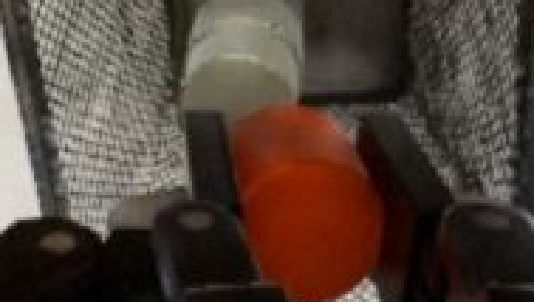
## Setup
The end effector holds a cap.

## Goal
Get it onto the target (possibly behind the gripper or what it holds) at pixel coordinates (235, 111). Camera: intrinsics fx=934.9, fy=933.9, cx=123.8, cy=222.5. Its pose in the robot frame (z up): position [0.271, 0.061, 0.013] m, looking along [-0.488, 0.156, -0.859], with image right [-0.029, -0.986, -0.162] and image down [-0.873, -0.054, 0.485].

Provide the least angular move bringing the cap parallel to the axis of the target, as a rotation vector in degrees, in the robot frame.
[-9, -2, 0]

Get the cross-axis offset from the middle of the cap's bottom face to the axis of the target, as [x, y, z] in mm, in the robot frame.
[4.5, 9.7, 0.0]

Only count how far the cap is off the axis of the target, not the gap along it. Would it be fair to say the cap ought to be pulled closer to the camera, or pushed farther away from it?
pulled

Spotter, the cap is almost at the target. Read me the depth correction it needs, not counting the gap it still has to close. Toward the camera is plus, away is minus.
+4.0 mm

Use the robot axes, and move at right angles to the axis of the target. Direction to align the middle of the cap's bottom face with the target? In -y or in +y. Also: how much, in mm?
9.7 mm +y

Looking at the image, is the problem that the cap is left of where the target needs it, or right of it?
It's right of it.

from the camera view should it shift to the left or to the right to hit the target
to the left

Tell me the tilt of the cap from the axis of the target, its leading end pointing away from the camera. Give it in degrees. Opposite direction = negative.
3

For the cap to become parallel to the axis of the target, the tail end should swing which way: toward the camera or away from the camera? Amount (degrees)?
3° away

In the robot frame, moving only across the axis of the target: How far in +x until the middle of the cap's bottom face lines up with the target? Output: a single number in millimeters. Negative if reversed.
4.5

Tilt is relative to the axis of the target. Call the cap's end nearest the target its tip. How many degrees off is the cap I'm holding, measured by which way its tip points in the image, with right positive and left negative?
-9°

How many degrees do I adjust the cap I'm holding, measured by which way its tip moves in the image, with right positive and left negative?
9°

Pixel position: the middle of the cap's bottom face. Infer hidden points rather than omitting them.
[281, 174]

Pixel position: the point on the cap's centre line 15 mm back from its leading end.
[294, 210]

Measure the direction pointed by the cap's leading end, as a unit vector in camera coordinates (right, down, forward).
[0.01, -0.46, 0.89]

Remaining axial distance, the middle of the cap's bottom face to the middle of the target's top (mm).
18.6 mm

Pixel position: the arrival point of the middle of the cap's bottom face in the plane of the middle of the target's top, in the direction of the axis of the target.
[283, 134]

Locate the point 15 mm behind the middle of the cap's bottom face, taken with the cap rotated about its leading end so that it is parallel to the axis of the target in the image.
[280, 213]

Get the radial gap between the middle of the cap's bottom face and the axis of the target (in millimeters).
10.7
